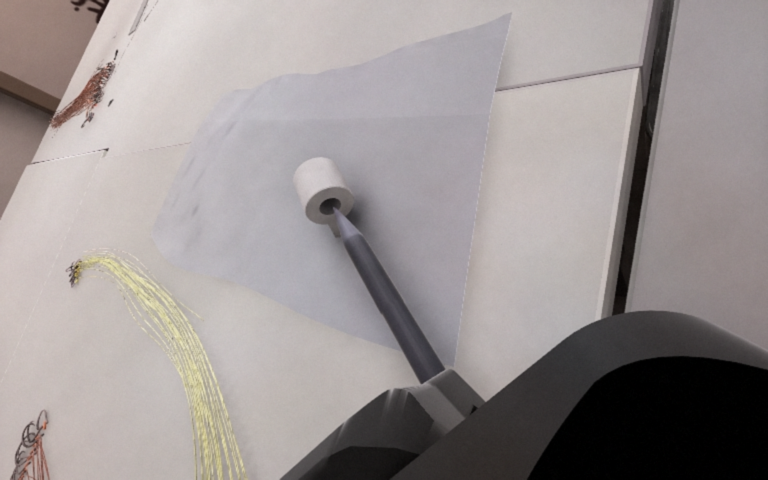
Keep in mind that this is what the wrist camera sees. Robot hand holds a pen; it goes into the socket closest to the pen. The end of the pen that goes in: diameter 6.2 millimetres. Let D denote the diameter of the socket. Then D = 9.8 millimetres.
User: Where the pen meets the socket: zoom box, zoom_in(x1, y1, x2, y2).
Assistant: zoom_in(280, 170, 380, 270)
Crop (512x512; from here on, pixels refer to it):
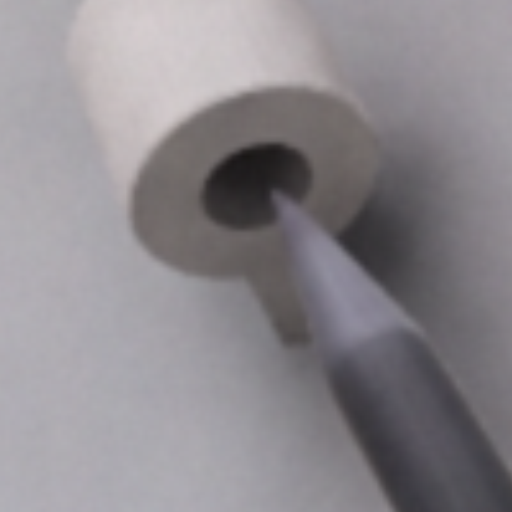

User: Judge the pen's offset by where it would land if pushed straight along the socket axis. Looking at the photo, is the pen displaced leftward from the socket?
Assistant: No

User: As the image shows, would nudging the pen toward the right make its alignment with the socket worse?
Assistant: Yes

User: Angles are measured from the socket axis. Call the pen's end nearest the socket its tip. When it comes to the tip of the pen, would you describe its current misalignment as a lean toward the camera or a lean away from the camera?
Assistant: Away

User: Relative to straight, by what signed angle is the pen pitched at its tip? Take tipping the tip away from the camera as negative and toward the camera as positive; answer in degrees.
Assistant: -8°

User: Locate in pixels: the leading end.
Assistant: [277, 193]

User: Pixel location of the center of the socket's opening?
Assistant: [257, 187]

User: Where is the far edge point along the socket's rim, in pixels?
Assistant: [273, 223]

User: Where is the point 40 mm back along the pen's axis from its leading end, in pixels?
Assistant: [455, 498]

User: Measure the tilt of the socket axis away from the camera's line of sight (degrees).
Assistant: 46°

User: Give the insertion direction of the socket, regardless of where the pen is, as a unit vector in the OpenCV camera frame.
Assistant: [-0.39, -0.72, 0.58]

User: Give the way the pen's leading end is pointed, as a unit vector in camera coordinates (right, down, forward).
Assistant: [-0.41, -0.61, 0.68]

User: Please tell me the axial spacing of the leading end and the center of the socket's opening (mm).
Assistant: 0.9 mm

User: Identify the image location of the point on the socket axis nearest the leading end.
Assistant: [260, 194]

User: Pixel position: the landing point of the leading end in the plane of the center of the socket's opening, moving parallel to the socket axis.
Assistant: [274, 186]
